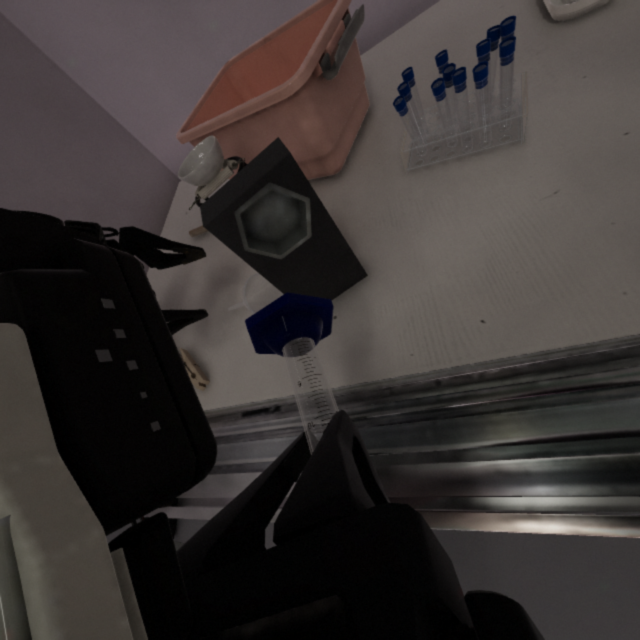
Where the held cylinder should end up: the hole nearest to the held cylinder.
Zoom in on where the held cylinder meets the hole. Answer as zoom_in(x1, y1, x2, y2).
zoom_in(120, 120, 470, 470)
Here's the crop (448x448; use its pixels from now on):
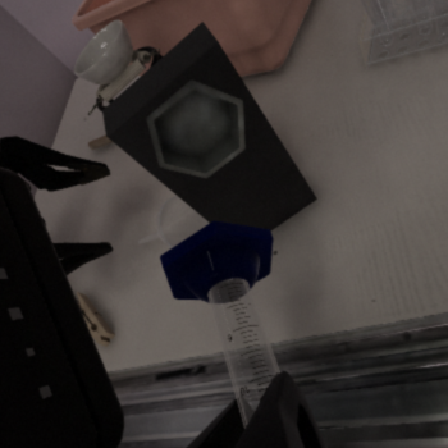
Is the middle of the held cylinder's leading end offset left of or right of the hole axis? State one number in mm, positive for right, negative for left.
-18
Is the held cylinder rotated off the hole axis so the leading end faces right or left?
Right
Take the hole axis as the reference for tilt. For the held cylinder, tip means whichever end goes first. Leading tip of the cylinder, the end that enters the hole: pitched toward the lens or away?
Toward the lens
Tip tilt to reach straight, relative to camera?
3° away from the camera.
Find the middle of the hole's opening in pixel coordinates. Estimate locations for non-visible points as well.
[200, 134]
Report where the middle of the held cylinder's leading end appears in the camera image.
[219, 261]
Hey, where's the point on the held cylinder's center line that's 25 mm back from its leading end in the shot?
[233, 305]
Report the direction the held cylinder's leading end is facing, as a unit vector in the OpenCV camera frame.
[-0.31, -0.77, 0.56]
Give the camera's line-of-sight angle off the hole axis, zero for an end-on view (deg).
32
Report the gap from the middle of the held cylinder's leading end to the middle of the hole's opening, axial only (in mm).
109
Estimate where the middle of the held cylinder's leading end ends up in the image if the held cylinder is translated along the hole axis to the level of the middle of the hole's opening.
[174, 142]
